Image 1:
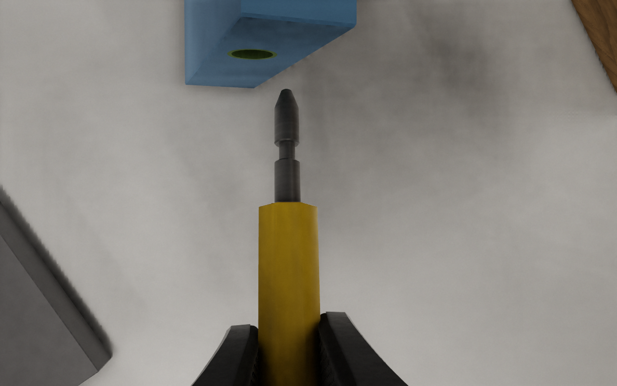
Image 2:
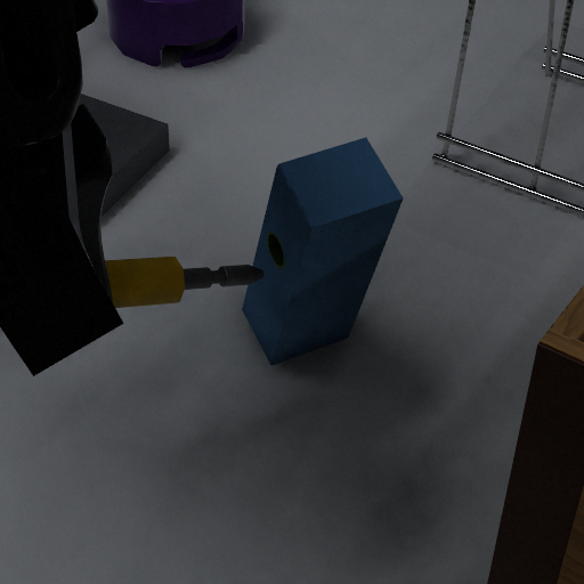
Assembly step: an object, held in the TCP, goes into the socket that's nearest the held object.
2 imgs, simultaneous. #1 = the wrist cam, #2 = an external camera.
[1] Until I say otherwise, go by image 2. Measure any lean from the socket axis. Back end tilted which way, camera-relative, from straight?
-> Toward the camera.
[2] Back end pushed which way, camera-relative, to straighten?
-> Away from the camera.
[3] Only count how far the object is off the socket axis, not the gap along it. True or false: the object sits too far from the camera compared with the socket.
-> False
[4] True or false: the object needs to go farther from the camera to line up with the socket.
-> True
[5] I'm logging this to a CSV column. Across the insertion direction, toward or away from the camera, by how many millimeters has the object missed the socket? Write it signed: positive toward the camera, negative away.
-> 6
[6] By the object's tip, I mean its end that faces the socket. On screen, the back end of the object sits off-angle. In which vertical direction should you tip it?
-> Down
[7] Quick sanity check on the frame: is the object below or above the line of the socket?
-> Below
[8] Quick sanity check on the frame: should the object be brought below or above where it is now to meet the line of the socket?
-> Above
